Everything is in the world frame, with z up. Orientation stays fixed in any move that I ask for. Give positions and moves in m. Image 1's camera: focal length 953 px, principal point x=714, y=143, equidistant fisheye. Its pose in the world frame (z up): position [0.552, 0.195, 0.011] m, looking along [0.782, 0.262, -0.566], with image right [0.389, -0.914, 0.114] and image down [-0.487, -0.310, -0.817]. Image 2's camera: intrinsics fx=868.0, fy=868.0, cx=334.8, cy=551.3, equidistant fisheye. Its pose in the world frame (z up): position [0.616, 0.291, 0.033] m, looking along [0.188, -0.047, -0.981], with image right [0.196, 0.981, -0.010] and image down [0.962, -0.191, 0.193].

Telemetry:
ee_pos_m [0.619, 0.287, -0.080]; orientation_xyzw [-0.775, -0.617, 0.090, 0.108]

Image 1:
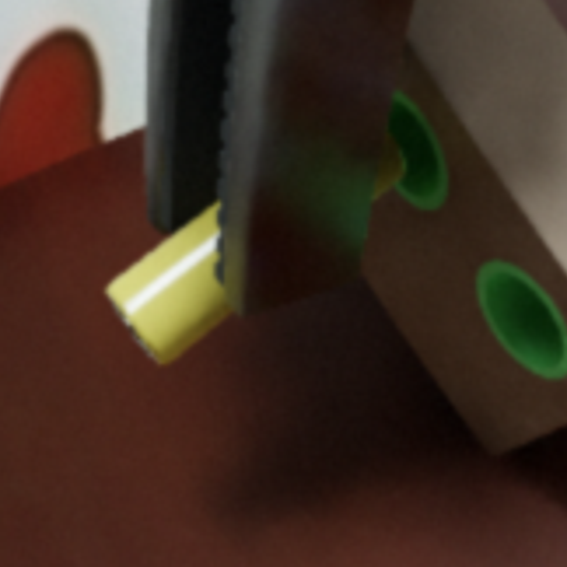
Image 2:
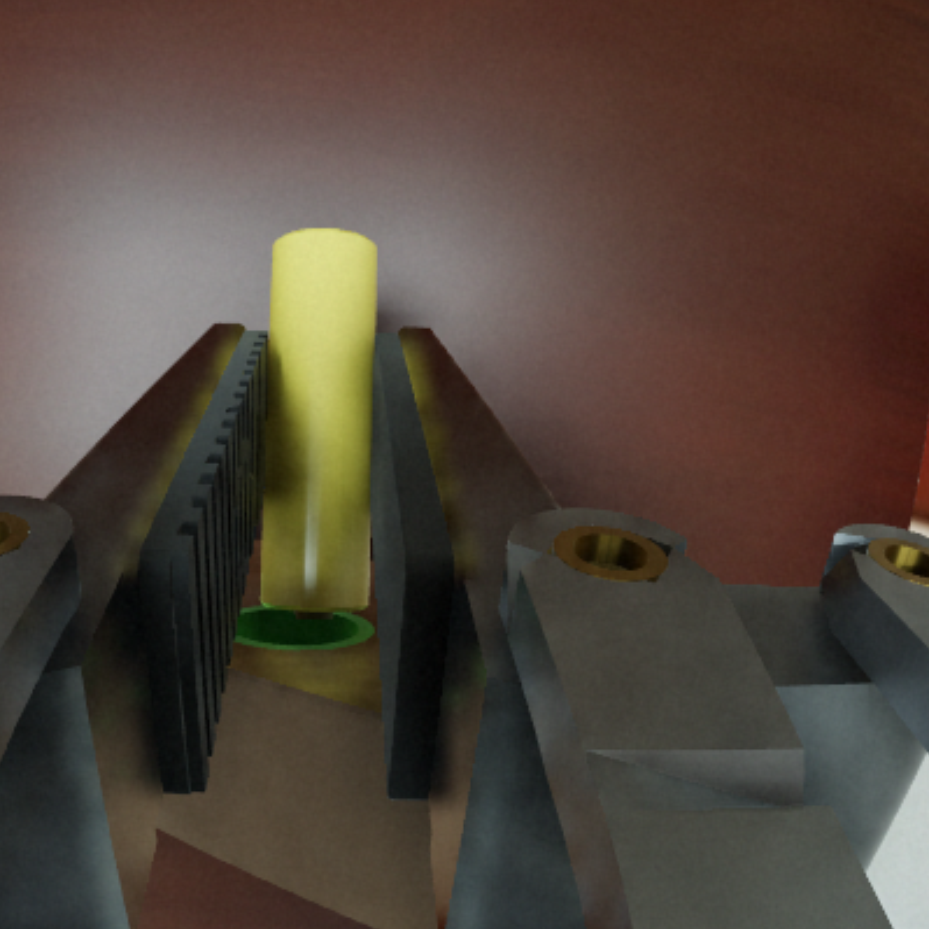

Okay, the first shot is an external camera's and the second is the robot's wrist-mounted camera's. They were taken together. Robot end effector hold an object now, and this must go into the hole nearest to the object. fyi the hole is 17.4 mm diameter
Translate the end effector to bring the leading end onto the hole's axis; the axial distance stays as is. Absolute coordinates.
[0.618, 0.284, -0.082]
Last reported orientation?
[-0.775, -0.617, 0.090, 0.108]
